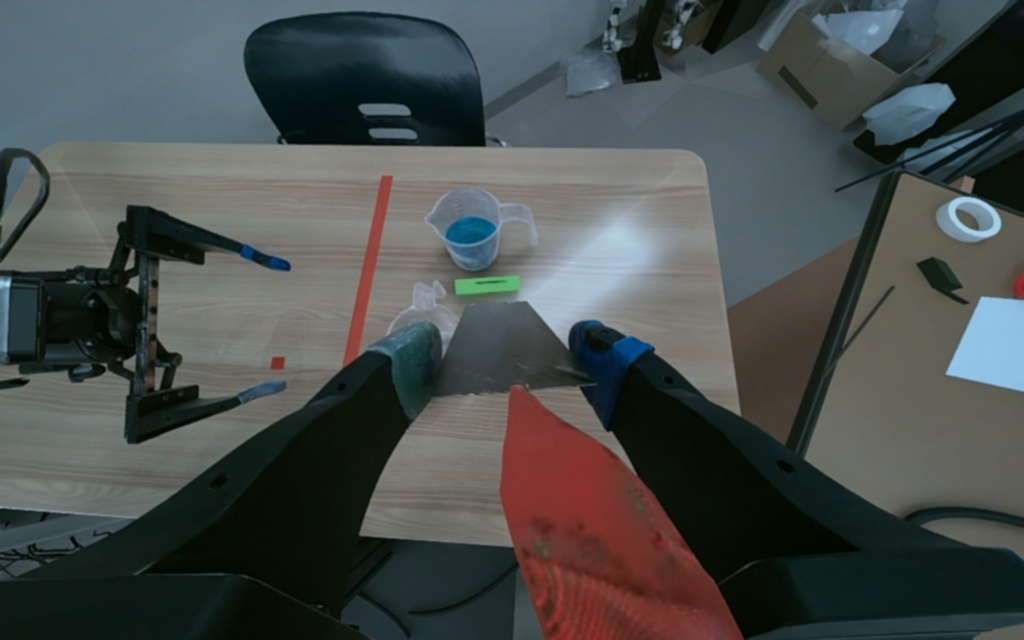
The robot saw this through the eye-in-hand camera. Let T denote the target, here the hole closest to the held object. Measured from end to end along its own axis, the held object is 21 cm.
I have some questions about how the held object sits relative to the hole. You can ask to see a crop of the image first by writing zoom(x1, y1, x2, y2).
zoom(430, 260, 550, 380)
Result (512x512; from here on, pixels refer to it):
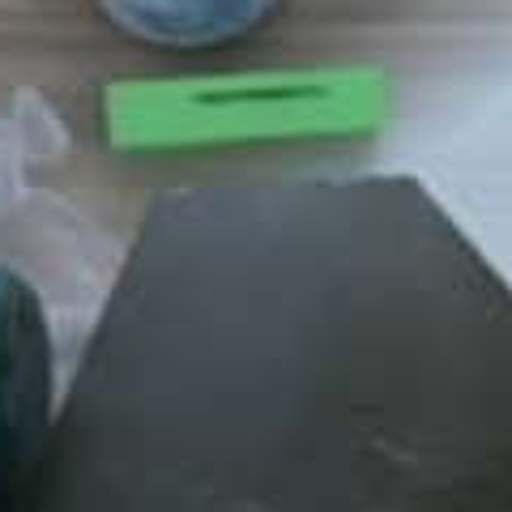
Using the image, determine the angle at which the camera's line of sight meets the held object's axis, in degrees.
9 degrees
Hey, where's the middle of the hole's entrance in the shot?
(261, 94)
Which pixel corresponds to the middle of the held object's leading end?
(284, 184)
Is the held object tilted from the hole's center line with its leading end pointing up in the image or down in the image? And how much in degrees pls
up, 4 degrees
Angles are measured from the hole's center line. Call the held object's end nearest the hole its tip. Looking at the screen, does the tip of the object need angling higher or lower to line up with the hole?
Lower
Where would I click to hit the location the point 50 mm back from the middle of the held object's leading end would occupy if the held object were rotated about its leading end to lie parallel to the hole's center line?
(286, 210)
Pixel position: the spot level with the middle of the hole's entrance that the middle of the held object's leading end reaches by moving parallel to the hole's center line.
(279, 139)
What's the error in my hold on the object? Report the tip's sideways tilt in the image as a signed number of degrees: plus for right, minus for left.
-2°
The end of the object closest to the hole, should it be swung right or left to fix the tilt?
It should be swung right.
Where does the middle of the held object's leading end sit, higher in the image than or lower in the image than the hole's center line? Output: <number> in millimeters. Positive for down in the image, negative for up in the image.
15
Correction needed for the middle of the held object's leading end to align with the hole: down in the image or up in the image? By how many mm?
up, 15 mm
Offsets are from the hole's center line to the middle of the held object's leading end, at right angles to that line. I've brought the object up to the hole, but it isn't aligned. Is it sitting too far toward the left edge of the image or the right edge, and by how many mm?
The right edge, 6 mm
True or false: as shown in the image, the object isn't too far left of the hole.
True
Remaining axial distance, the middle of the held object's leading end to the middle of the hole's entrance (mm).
Unclear when looking along the axis: about 187 to 232 mm. A side view would help.
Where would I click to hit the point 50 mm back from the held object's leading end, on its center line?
(303, 237)
